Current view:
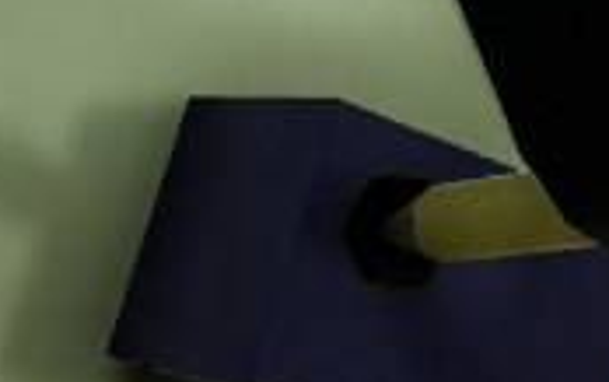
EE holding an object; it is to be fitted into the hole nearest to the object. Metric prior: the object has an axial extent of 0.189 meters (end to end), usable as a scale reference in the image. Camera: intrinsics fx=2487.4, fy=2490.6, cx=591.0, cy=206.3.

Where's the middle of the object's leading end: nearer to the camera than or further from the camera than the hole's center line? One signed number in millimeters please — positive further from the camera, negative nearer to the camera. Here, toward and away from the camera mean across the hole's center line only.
-3

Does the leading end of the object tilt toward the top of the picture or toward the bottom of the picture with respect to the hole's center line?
Down

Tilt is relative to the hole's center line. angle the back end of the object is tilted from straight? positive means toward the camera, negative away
-7°

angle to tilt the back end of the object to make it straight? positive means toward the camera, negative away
+7°
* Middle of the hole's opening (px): [398, 233]
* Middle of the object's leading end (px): [378, 232]
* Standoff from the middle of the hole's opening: 1 mm
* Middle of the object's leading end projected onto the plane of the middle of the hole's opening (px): [374, 232]
